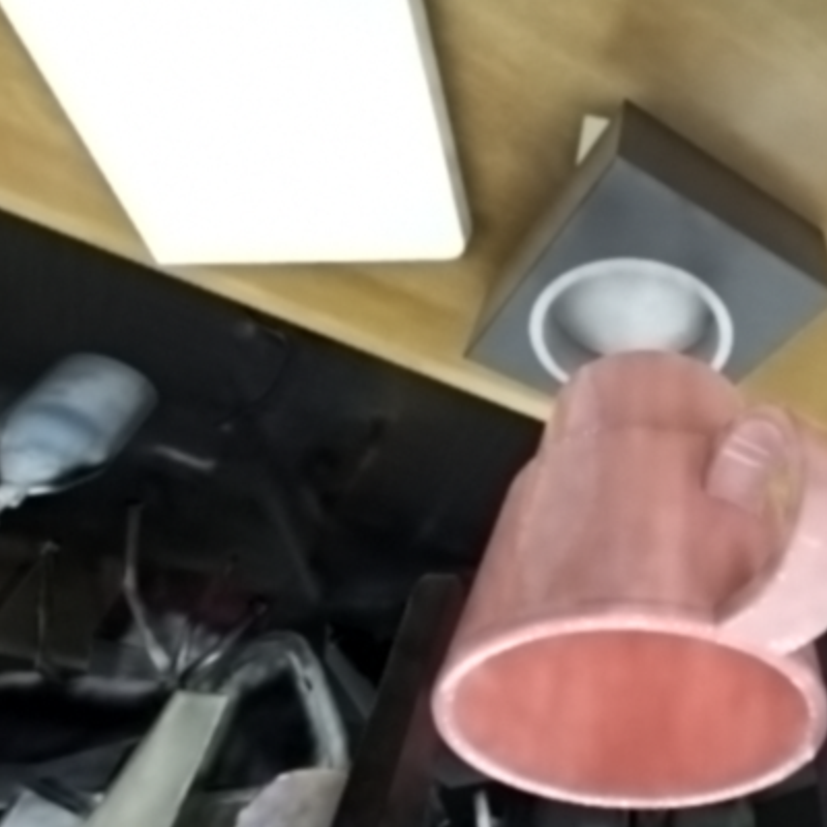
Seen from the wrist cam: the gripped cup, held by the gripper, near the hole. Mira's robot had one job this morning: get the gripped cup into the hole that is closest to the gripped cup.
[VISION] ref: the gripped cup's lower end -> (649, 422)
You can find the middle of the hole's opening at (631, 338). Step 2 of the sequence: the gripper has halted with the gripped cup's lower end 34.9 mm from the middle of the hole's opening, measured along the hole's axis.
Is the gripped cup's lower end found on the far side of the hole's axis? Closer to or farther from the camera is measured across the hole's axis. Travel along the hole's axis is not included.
No
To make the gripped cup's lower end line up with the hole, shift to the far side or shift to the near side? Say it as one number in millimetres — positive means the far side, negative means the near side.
6.7
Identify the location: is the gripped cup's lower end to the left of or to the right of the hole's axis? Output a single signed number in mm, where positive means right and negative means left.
6.4
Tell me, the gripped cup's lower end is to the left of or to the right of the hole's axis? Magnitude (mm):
Right, 6.4 mm
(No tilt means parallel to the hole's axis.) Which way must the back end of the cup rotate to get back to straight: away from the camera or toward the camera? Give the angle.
Away from the camera, 6.4°
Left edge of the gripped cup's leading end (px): (552, 415)
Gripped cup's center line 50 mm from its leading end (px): (637, 629)
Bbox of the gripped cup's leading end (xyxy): [552, 346, 747, 487]
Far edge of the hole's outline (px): (628, 396)
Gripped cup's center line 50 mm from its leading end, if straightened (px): (638, 644)
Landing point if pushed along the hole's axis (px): (654, 323)
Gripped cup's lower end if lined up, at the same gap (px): (622, 438)
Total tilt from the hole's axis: 6.5°
